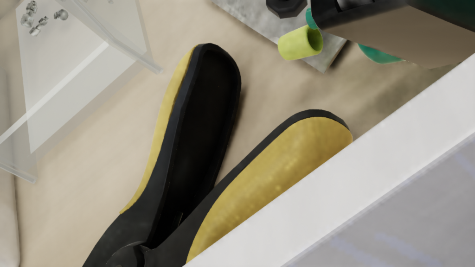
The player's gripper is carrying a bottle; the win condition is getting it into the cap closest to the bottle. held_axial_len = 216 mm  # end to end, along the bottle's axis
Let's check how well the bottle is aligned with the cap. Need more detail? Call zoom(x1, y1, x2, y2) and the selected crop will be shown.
zoom(250, 0, 350, 100)
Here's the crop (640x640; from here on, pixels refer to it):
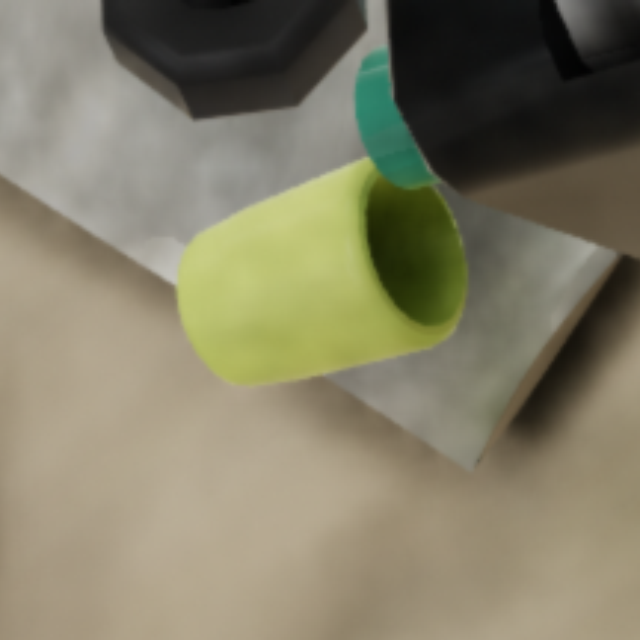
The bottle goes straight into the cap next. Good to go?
Not yet. Tilt the bottle's rear end 3° toward the top of the picture, pivoting on its leading end. Shift the bottle 7.6 mm toward the bottom of the picture and 0.9 mm away from the viewer. Then guide it straight in.
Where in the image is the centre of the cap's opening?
(414, 247)
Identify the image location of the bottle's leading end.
(398, 117)
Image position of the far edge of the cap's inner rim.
(456, 233)
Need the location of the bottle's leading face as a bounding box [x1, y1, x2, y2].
[354, 46, 441, 188]
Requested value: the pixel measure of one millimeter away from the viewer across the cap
9.2
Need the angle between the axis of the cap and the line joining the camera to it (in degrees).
57°
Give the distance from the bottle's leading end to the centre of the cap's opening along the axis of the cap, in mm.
2.3 mm
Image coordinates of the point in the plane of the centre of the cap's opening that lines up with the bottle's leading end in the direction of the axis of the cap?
(367, 128)
